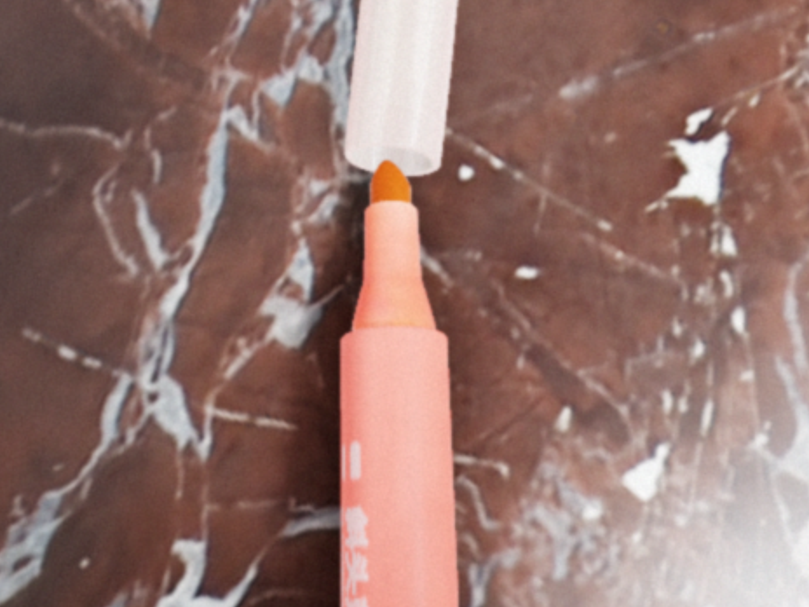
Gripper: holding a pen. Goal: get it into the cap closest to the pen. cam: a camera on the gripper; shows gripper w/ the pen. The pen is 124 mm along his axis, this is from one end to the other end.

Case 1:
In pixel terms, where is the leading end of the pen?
[390, 167]
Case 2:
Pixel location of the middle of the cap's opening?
[392, 160]
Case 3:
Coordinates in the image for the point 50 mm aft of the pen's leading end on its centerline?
[397, 515]
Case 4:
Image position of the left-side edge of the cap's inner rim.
[354, 156]
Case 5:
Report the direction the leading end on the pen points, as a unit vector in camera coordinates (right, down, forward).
[-0.02, -0.97, 0.25]
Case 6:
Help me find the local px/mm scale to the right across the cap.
6.8
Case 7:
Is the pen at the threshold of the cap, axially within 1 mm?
yes
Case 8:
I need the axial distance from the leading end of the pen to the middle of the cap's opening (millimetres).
0.9 mm
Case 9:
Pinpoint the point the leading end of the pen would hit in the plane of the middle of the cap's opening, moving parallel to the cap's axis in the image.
[390, 161]
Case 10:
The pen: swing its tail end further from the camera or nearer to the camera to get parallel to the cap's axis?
further
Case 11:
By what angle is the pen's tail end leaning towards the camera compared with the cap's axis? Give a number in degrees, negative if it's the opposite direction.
+10
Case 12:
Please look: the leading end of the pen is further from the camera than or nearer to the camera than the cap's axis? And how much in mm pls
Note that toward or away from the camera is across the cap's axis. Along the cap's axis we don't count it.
further, 0.2 mm
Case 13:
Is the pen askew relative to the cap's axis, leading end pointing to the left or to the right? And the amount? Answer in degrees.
left, 7°
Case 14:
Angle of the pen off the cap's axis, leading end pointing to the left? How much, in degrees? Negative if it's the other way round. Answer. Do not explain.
+7
